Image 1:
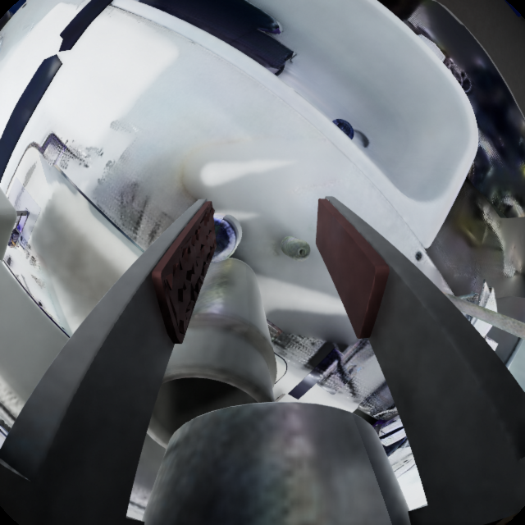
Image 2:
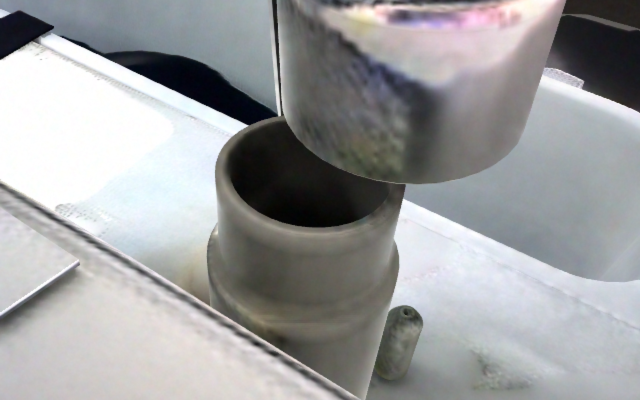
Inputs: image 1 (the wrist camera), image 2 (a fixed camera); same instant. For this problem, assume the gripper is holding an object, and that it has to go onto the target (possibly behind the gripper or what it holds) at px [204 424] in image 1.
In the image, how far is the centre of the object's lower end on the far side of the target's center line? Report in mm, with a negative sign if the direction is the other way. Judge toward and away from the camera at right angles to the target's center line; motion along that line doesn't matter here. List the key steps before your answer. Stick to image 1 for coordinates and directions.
Image 1: leading end at (274, 468), target at (204, 424)
Image 2: leading end at (401, 101), target at (311, 169)
Let g be the gap along the axis, d the offset away from image 1's camera, and s the offset to the right in image 1
s ≈ 22.9 mm
In image 1 it looks 11.9 mm out along the axis: 0.75 g + 0.65 d - 0.1 s = 11.9
In image 2 it looks 20.0 mm out along the axis: 0.77 g - 0.64 d + 0.08 s = 20.0
Solving: g = 21.3 mm, d = -2.8 mm
Answer: -2.8
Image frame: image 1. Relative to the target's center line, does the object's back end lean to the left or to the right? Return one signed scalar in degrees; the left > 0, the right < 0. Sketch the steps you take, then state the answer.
Leading end at (274, 468)
10 mm back along its center line: (275, 495)
If it were straight, that would be at (278, 495)
The difference has a component of 2.8 px to the left
At about 3.64 px/mm, that's 2.8 / 3.64 = 0.8 mm
Its back end leans asin(0.8 / 10) = 5° that way, so its leading end points to the right
Answer: +5
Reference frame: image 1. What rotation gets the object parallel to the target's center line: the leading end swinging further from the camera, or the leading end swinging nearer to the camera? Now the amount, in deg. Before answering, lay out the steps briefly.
If it were straight, the object would be seen about 59° from end-on
It's seen about 61° from end-on
Its back end leans 61 - 59 = 2° further from the camera, so its leading end points nearer to the camera
Answer: 2° further
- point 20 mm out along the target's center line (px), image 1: (198, 467)
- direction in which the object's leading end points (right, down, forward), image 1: [0.00, -0.22, 0.97]
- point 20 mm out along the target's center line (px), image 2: (316, 110)
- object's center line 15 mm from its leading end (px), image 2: (408, 52)
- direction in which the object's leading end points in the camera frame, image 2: [-0.01, 0.69, 0.72]
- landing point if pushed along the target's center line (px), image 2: (389, 163)
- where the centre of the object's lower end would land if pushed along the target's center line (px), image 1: (267, 421)
